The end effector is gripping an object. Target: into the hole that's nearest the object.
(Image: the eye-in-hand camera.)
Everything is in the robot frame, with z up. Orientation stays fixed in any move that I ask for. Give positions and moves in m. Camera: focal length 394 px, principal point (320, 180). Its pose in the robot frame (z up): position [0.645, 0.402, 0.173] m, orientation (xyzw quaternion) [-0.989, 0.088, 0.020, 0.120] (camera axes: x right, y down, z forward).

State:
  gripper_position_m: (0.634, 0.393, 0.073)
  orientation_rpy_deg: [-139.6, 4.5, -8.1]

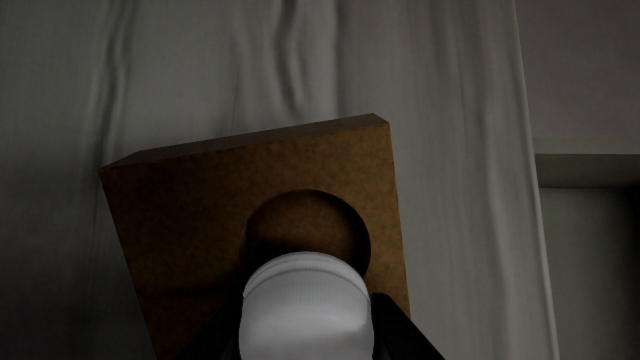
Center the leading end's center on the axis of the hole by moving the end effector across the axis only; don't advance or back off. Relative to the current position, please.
(0.002, 0.009, 0.005)

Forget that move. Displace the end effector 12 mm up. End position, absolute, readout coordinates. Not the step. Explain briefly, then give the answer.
Now at (0.634, 0.393, 0.073)
Move by (0.000, 0.000, 0.012)
x: 0.634 + 0.000 = 0.634
y: 0.393 + 0.000 = 0.393
z: 0.073 + 0.012 = 0.085
So: (0.634, 0.393, 0.085)
